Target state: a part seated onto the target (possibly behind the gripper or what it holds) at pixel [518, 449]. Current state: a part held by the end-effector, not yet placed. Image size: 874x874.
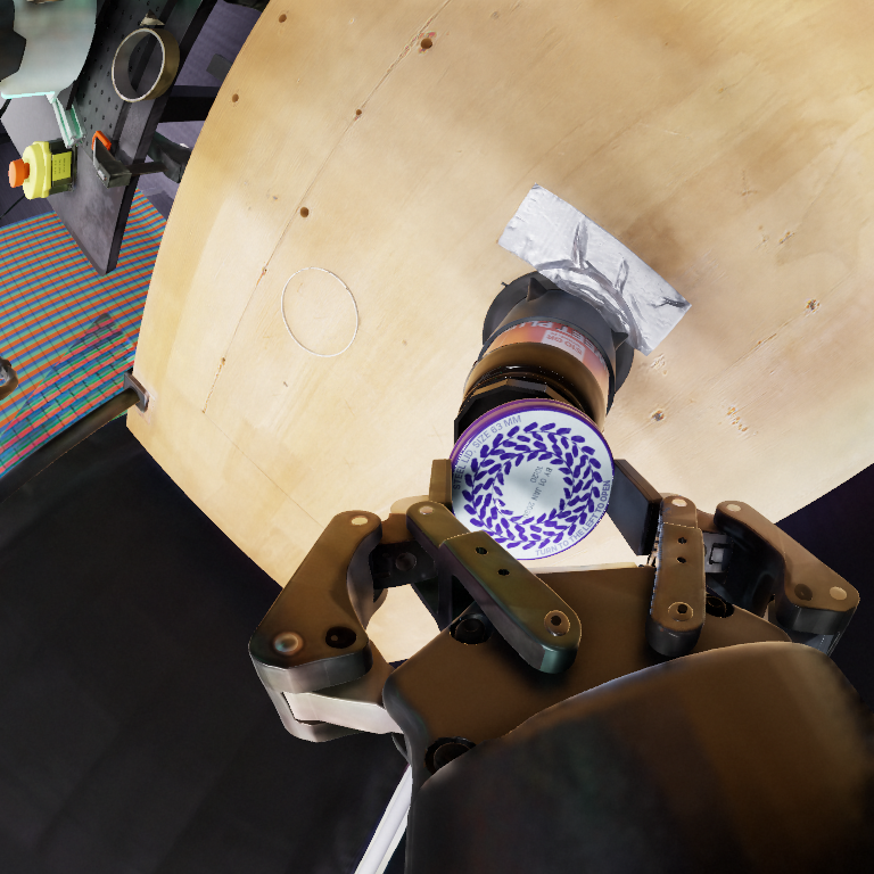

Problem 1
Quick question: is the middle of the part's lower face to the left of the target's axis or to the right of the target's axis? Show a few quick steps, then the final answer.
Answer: Leading end at [530, 481], target at [518, 449]
Gap along the axis ≈ 16.5 mm
Pushed straight on, it lands at [538, 457]
Its miss has a component of 21.7 px to the right
Scale that way ≈ 2.36 px/mm
Offset = 21.7 / 2.36 = 9.2 mm
Answer: right
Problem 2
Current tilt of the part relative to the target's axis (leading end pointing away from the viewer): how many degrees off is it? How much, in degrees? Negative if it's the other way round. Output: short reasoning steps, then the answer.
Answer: Leading end at [530, 481]
10 mm back along its center line: [535, 492]
If it were straight, that would be at [525, 497]
The difference has a component of 5.9 px toward the viewer
At about 2.05 px/mm, that's 5.9 / 2.05 = 2.9 mm
Its tail end leans asin(2.9 / 10) = 17° that way, so its leading end points away from the viewer
Answer: 17
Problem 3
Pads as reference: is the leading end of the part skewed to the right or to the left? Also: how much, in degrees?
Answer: 0°
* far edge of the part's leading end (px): [510, 551]
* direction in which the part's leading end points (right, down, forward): [0.02, -0.35, 0.94]
